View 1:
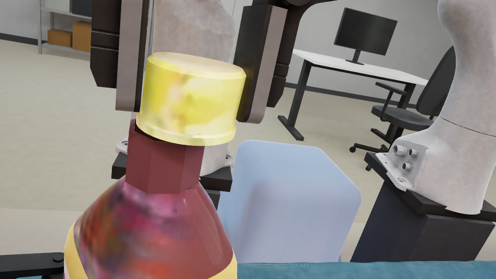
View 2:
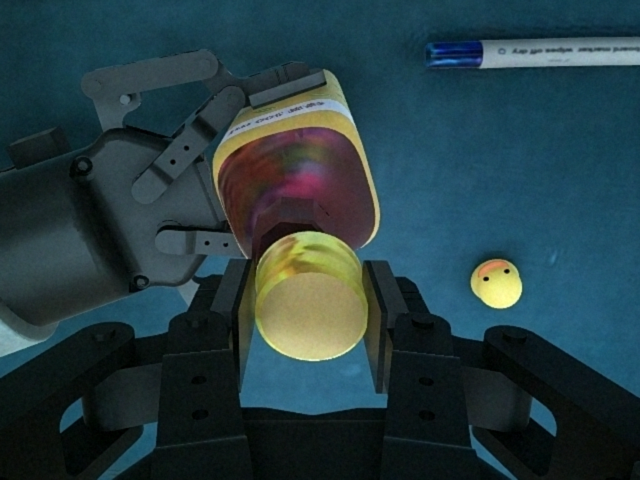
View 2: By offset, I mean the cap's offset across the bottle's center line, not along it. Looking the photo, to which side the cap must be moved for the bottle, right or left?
Left
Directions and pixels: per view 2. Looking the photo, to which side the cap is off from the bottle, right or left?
Right
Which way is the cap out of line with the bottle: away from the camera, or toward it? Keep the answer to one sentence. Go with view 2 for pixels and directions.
It is out of line away from the camera.
